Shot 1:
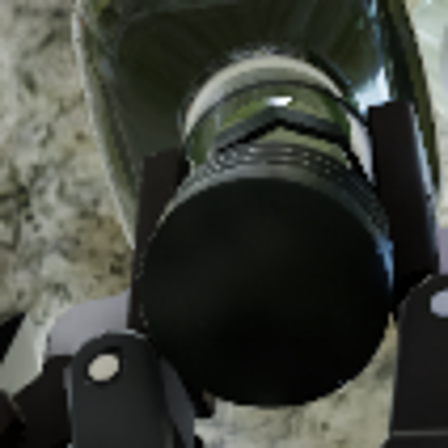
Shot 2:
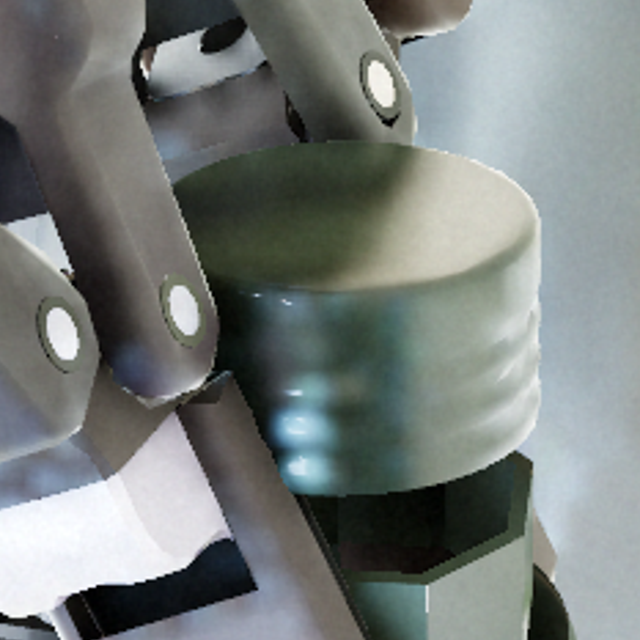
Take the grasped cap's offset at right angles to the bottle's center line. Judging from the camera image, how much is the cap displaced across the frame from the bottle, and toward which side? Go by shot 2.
2.7 mm toward the left
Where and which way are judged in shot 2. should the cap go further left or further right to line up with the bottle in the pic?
further right
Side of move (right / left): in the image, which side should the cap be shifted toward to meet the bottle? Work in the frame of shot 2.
Right
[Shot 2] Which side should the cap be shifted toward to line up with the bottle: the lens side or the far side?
the lens side
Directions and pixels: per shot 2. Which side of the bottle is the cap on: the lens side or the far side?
the far side
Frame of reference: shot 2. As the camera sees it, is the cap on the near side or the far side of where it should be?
the far side
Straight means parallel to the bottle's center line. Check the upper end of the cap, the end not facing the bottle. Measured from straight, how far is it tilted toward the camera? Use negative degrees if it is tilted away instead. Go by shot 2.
-10°
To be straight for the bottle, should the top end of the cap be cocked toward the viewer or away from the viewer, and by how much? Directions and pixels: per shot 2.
Toward the viewer, 10°
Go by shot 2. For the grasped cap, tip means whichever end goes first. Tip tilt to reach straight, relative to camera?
10° away from the camera.
